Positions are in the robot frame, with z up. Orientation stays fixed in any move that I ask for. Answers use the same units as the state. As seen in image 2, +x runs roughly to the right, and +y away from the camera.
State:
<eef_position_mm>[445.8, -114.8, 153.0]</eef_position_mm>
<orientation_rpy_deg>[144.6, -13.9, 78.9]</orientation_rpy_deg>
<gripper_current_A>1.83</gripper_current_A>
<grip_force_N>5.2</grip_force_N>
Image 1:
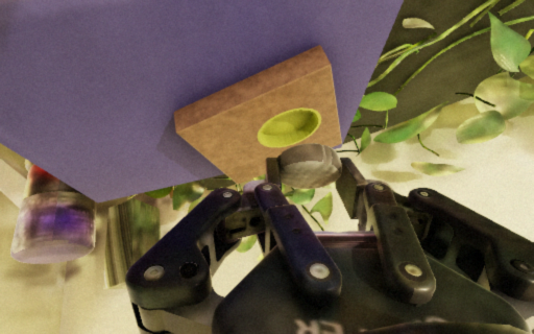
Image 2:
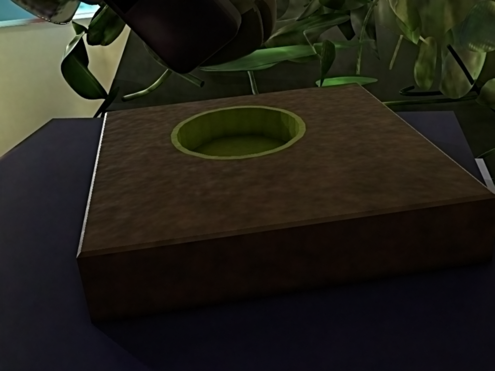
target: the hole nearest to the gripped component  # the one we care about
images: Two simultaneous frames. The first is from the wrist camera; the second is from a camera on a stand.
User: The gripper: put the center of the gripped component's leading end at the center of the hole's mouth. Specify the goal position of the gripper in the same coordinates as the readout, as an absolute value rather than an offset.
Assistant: [449.4, -118.1, 126.4]
